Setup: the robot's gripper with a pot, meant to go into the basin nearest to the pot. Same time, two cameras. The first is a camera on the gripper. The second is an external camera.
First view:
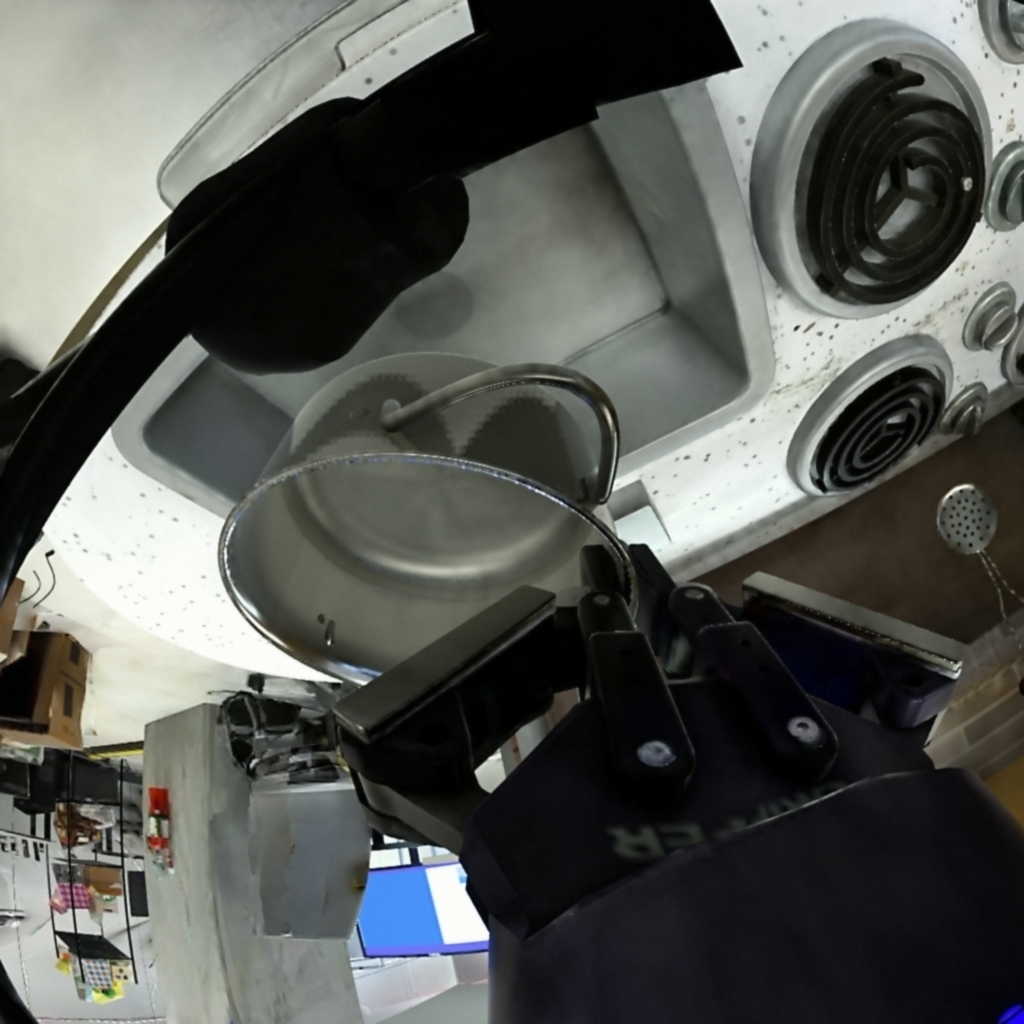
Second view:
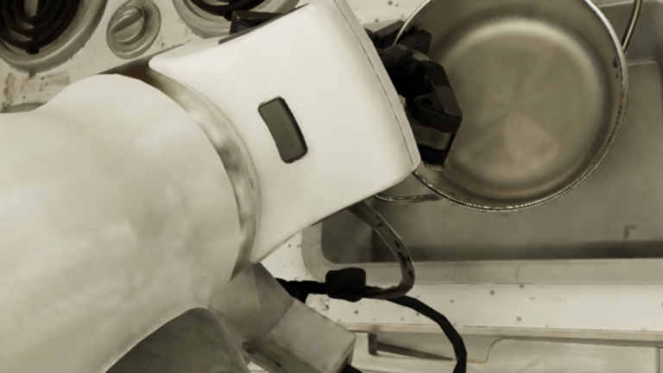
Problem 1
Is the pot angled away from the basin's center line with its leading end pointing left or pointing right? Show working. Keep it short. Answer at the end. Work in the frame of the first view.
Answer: Leading end at (440, 478)
50 mm back along its center line: (426, 586)
If it were straight, that would be at (458, 594)
The difference has a component of 29.4 px left
At about 3.1 px/mm, that's 29.4 / 3.1 = 9.5 mm
Its back end leans asin(9.5 / 50) = 11° that way, so its leading end points right
Final answer: Right
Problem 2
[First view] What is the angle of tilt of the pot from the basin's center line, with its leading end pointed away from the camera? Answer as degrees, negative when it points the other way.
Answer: 8
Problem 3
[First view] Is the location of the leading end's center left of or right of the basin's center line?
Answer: Left
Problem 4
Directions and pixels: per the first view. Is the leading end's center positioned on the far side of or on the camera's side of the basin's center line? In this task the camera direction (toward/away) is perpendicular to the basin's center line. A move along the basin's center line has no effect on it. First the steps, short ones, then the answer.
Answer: The first view: leading end at (440, 478), basin at (458, 400)
The second view: leading end at (509, 107), basin at (487, 137)
Let g be the gap along the axis, d the offset away from the first view's camera, and s the offset to the right in the first view
s ≈ -11.8 mm
In the first view it looks 27.6 mm out along the axis: 0.66 g + 0.75 d + 0.03 s = 27.6
In the second view it looks 21.6 mm across the axis (right is positive): 0.89 d - 0.46 s = 21.6
Solving: g = 21.7 mm, d = 18.2 mm
Final answer: Far side
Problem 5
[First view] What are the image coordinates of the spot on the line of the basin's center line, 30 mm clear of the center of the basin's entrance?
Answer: (470, 457)
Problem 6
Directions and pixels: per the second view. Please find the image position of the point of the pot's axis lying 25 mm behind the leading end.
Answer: (505, 101)
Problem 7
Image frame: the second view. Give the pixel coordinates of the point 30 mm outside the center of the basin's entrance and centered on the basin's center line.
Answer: (475, 122)
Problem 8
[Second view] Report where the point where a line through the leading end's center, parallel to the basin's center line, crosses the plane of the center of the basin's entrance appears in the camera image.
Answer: (517, 119)
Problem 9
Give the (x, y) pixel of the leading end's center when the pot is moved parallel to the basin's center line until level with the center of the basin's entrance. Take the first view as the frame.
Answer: (435, 438)
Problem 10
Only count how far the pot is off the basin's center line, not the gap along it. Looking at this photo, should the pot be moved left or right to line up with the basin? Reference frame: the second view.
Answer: It should be moved left.
